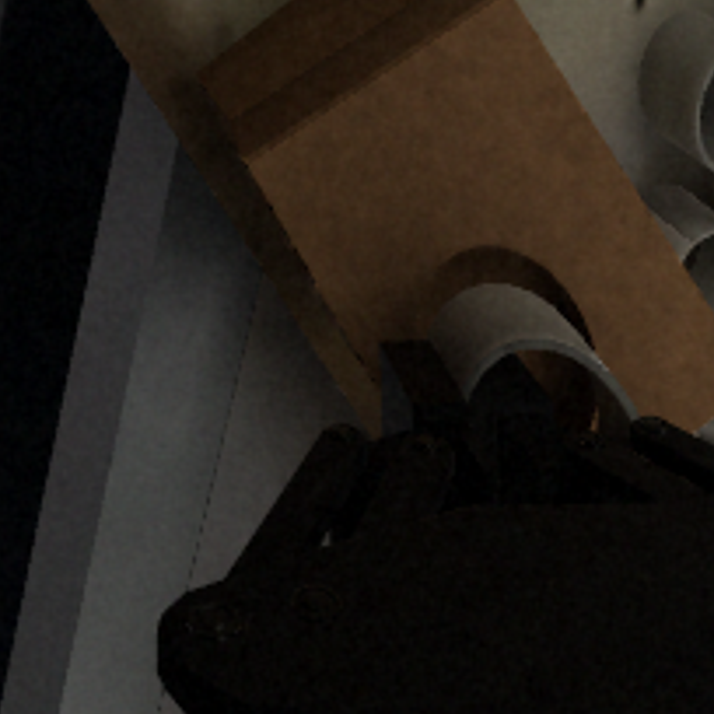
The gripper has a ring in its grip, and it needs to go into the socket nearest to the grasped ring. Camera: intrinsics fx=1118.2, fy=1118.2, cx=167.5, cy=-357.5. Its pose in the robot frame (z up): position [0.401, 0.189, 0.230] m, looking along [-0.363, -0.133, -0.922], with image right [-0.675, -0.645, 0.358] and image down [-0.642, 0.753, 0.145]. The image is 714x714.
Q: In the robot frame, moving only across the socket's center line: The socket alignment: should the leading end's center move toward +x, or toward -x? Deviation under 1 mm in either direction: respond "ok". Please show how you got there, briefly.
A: Move to the right ≈ 2.1 mm, along [-0.69, -0.65, 0.34]
Move toward the bottom of the picture ≈ -1.6 mm, along [-0.58, 0.76, 0.29]
x: 2.1 × -0.69 + -1.6 × -0.58 = -0.5 mm
So: ok
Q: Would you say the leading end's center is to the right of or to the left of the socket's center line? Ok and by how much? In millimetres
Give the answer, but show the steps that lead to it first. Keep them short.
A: Leading end at [512, 396], socket at [506, 358]
Gap along the axis ≈ 8.9 mm
Pushed straight in, it lands at [494, 368]
Its miss has a component of 12.6 px to the left
Scale that way ≈ 6.08 px/mm
Offset = 12.6 / 6.08 = 2.1 mm
So: 2.1 mm left
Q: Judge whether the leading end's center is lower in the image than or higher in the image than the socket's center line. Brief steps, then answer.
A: Leading end at [512, 396], socket at [506, 358]
Gap along the axis ≈ 8.9 mm
Pushed straight in, it lands at [494, 368]
Its miss has a component of 10.8 px toward the bottom of the picture
Scale that way ≈ 6.66 px/mm
Offset = 10.8 / 6.66 = 1.6 mm
So: Lower
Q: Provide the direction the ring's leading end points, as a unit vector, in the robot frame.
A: [-0.42, -0.01, -0.91]
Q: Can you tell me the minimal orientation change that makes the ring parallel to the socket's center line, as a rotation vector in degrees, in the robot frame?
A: [1, 1, 0]
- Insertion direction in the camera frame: [-0.02, 0.15, 0.99]
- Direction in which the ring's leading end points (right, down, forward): [-0.03, 0.13, 0.99]
